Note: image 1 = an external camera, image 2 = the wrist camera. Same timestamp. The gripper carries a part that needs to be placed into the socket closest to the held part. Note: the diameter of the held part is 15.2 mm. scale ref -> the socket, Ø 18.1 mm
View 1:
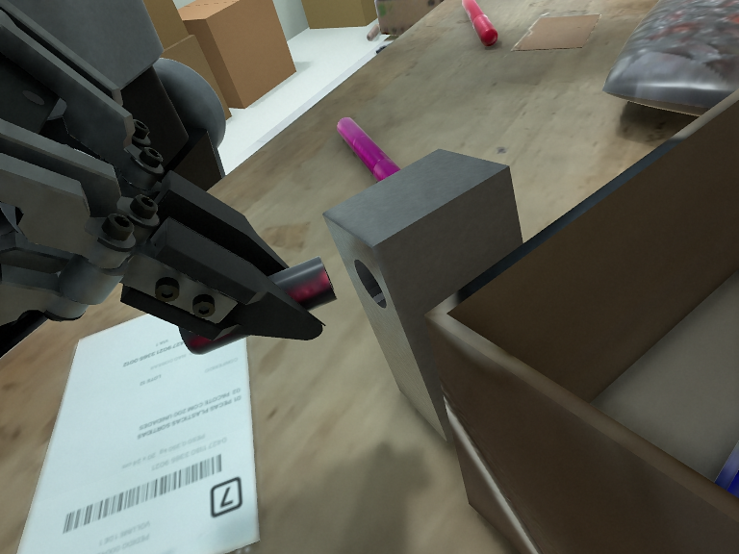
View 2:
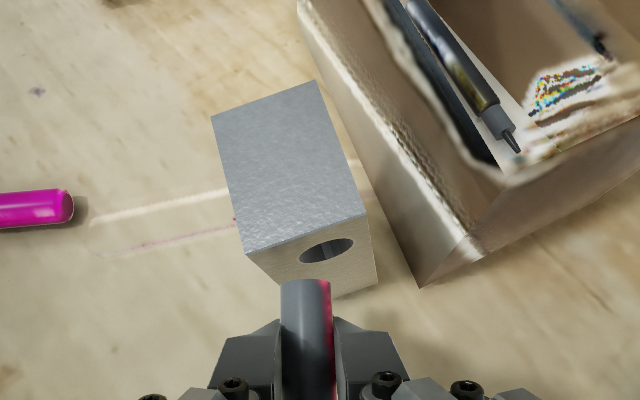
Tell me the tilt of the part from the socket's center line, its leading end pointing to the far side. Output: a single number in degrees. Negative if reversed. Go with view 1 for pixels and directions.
-12
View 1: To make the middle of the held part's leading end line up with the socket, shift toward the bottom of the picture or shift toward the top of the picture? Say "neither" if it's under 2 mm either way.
down
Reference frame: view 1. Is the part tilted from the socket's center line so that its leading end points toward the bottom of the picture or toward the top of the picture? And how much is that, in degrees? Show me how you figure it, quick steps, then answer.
Leading end at [328, 277]
30 mm back along its center line: [241, 313]
If it were straight, that would be at [246, 326]
The difference has a component of 14.8 px toward the top of the picture
At about 3.18 px/mm, that's 14.8 / 3.18 = 4.7 mm
Its rear end leans asin(4.7 / 30) = 9° that way, so its leading end points toward the bottom of the picture
=> down, 9°
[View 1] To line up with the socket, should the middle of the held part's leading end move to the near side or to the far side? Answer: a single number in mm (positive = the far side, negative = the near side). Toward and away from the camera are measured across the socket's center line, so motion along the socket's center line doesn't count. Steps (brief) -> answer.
View 1: leading end at [328, 277], socket at [370, 283]
View 2: leading end at [305, 285], socket at [326, 251]
Let g be the gap along the axis, d the offset away from view 1's camera, and s the offset downward in view 1
s ≈ -8.6 mm
In view 1 it looks 10.3 mm out along the axis: 0.97 g + 0.24 d + 0.01 s = 10.3
In view 2 it looks -9.2 mm across the axis (right is positive): -0.82 d + 0.57 s = -9.2
Solving: g = 9.4 mm, d = 5.2 mm
=> -5.2
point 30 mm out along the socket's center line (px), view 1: [288, 334]
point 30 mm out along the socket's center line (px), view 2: [357, 345]
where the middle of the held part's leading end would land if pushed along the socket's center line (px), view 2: [296, 256]
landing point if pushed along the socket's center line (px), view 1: [353, 263]
